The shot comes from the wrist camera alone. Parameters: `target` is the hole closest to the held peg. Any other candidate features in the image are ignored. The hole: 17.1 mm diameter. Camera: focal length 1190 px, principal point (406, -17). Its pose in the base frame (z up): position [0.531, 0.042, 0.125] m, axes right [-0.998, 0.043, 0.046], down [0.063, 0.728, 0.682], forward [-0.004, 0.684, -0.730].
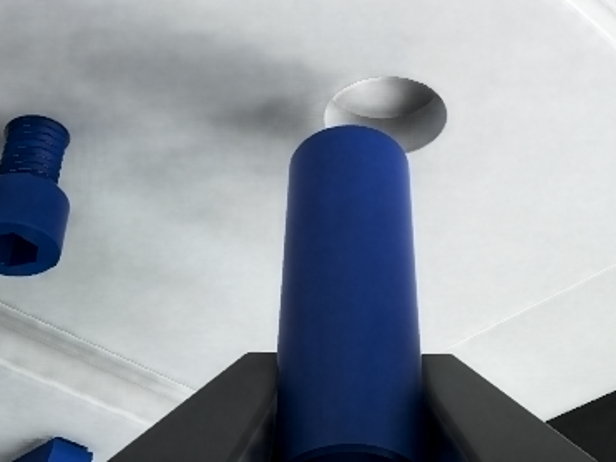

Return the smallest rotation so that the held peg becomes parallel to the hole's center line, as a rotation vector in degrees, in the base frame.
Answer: [-11, 0, 0]

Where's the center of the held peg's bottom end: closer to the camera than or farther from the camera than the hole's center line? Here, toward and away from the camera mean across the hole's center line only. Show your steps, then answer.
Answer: Leading end at (349, 169), hole at (385, 118)
Gap along the axis ≈ 11.2 mm
Pushed straight in, it lands at (348, 106)
Its miss has a component of 13.6 px closer to the camera
Scale that way ≈ 4.64 px/mm
Offset = 13.6 / 4.64 = 2.9 mm
Answer: Closer

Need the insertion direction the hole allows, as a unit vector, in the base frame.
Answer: [0.00, 0.00, -1.00]

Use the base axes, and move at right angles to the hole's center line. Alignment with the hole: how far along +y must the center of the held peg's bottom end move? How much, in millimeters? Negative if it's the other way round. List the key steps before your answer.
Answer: Move right ≈ 5.2 mm, along [-1.00, 0.05, 0.00]
Move farther from the camera ≈ 2.9 mm, along [0.05, 1.00, 0.00]
y: 5.2 × 0.05 + 2.9 × 1.0 = 3.2 mm
Answer: 3.2

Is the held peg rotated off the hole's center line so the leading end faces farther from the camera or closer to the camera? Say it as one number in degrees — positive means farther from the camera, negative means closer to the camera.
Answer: 11

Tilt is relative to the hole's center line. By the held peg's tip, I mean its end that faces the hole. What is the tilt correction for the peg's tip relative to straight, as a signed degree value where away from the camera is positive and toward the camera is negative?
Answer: -11°

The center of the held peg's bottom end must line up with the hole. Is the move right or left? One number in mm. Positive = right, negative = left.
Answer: 5.2

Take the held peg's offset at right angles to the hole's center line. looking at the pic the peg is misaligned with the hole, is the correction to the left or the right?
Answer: to the right

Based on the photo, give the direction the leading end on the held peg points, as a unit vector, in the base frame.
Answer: [0.00, 0.19, -0.98]

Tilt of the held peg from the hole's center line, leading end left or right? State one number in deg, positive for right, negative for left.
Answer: 0
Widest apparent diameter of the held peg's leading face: 120 px
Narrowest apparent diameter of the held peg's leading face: 91 px
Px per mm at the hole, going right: 7.0
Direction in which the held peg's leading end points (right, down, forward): [-0.04, -0.53, 0.84]
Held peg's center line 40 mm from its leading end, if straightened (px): (353, 461)
